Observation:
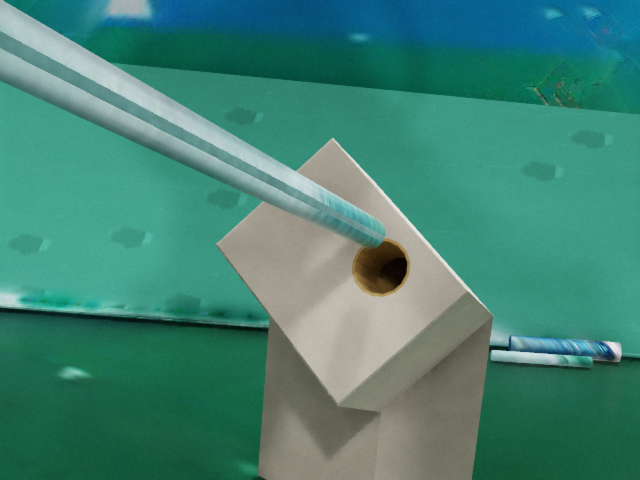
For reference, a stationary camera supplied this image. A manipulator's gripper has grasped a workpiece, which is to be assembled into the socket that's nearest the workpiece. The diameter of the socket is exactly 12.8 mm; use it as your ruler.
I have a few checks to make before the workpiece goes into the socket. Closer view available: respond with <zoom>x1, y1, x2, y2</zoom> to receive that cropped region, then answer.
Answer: <zoom>290, 130, 500, 340</zoom>
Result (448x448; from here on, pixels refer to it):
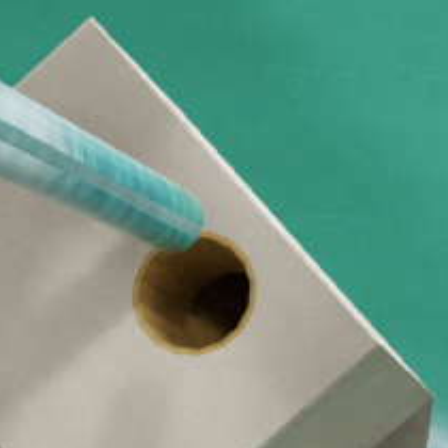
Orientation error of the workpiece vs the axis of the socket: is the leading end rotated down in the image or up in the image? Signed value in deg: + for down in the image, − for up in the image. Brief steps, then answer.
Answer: Leading end at (172, 220)
30 mm back along its center line: (80, 172)
If it were straight, that would be at (88, 150)
The difference has a component of 21.4 px down in the image
At about 10.0 px/mm, that's 21.4 / 10.0 = 2.1 mm
Its tail end leans asin(2.1 / 30) = 4° that way, so its leading end points up in the image
So: -4
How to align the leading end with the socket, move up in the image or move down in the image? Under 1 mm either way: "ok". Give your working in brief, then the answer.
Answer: Leading end at (172, 220), socket at (193, 292)
Gap along the axis ≈ 3.8 mm
Pushed straight in, it lands at (180, 227)
Its miss has a component of 65.8 px up in the image
Scale that way ≈ 8.67 px/mm
Offset = 65.8 / 8.67 = 7.6 mm
So: Down
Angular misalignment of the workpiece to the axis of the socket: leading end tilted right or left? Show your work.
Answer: Leading end at (172, 220)
30 mm back along its center line: (80, 172)
If it were straight, that would be at (88, 150)
The difference has a component of 7.9 px left
At about 9.89 px/mm, that's 7.9 / 9.89 = 0.8 mm
Its tail end leans asin(0.8 / 30) = 2° that way, so its leading end points right
So: Right
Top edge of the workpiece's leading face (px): (170, 187)
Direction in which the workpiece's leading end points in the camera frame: [0.35, 0.15, 0.93]
